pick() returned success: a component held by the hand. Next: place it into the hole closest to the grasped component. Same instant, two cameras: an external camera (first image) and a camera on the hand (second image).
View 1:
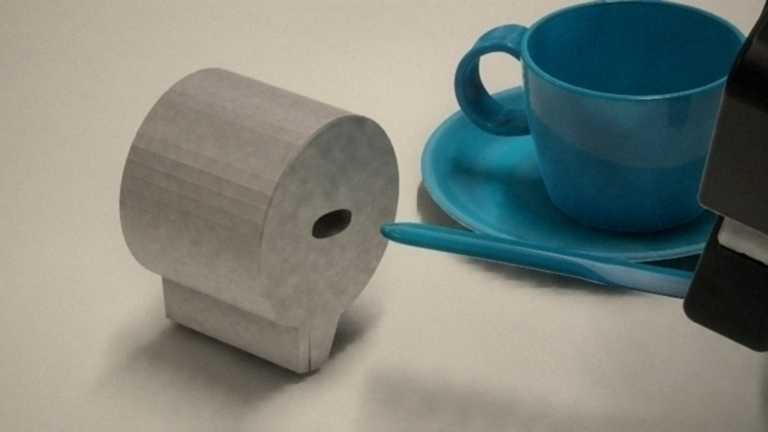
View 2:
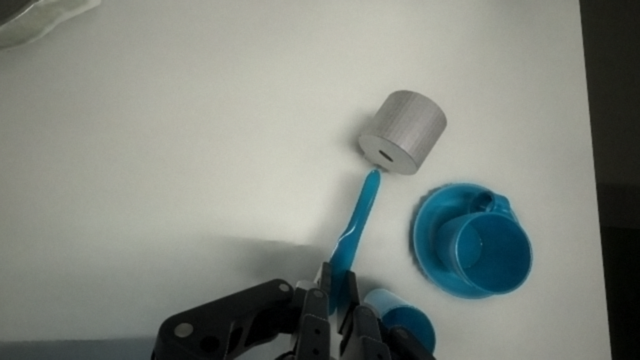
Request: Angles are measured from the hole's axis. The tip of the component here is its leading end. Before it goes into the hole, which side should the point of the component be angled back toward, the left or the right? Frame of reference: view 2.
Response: It should be angled back toward the right.
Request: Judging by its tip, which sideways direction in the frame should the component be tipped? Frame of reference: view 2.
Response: Right
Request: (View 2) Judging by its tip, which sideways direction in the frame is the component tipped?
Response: Left
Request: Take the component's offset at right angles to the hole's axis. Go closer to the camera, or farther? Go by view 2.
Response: Farther.
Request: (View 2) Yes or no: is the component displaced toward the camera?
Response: Yes
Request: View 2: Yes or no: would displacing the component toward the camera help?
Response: No
